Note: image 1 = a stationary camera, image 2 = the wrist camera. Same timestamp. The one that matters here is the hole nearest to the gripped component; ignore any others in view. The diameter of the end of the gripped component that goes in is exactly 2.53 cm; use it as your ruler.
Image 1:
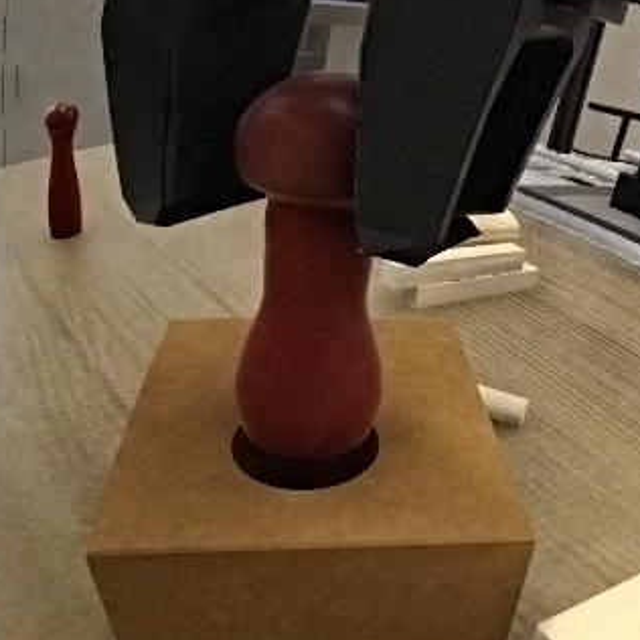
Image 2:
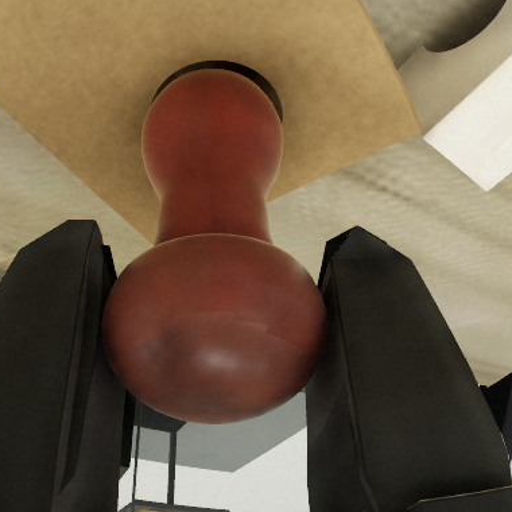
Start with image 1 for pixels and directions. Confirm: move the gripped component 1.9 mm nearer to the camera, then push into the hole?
Yes. It's already straight, so go ahead.
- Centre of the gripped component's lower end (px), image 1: [307, 420]
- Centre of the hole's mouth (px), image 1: [305, 441]
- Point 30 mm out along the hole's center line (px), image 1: [310, 278]
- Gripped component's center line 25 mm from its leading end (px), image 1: [315, 285]
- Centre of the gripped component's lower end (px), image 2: [212, 120]
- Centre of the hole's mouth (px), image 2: [216, 119]
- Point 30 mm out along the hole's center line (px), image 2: [215, 227]
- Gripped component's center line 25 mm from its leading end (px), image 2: [213, 209]
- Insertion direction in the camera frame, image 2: [0.00, -0.75, 0.66]
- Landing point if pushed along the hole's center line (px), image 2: [212, 111]
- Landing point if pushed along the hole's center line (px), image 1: [307, 435]
